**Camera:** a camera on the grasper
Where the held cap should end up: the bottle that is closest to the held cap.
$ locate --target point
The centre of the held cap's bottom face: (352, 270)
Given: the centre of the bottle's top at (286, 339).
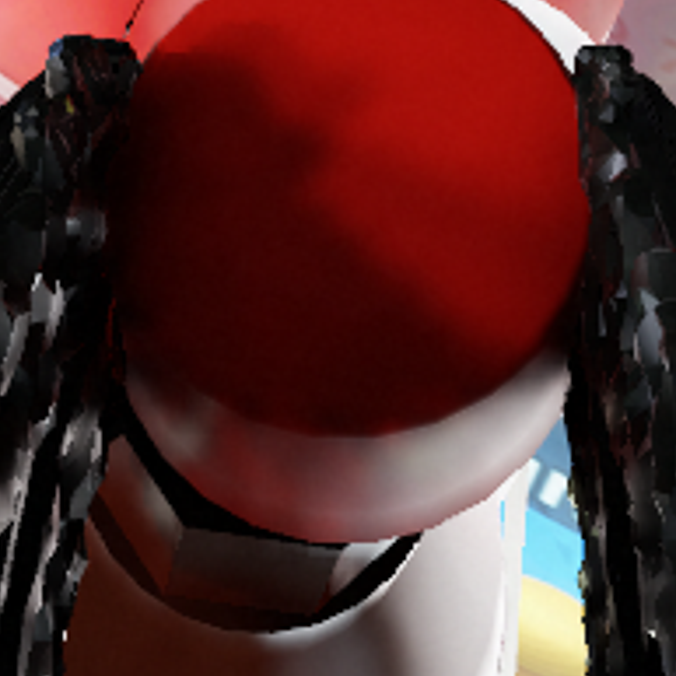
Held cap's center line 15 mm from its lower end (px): (352, 166)
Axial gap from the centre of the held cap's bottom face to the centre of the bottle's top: 5 mm
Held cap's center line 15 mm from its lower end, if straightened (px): (399, 144)
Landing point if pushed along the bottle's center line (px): (337, 309)
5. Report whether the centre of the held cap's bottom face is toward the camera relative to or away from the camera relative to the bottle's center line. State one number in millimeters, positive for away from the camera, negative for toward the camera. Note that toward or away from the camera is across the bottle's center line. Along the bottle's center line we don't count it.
3
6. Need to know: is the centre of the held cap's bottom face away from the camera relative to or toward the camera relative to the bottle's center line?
Away
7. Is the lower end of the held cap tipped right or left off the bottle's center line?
Right
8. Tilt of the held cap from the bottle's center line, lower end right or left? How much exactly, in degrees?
Right, 8 degrees
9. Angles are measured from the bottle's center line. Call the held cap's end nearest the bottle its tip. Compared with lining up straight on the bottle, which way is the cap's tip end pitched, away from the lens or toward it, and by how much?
Away from the lens, 9°
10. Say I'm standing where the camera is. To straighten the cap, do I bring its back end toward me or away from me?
Away
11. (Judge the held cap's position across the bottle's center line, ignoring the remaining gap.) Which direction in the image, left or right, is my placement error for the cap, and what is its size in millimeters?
Right, 2 mm
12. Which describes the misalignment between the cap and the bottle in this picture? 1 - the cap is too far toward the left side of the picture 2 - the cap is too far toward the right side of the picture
2
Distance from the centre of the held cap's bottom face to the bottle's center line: 4 mm
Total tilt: 12 degrees
